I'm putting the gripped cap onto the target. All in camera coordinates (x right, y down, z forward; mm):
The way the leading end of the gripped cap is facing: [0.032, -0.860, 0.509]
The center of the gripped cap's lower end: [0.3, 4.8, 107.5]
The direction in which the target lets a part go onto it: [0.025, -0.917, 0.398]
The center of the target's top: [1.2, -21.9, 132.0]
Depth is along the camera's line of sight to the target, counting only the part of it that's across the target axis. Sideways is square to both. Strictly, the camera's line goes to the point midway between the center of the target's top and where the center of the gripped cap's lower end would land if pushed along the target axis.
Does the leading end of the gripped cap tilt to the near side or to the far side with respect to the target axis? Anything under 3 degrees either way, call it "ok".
Far side

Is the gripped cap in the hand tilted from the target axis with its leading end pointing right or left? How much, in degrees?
0 degrees

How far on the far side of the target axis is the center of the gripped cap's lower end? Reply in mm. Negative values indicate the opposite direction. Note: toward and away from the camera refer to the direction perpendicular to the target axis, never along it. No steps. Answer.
-11.8
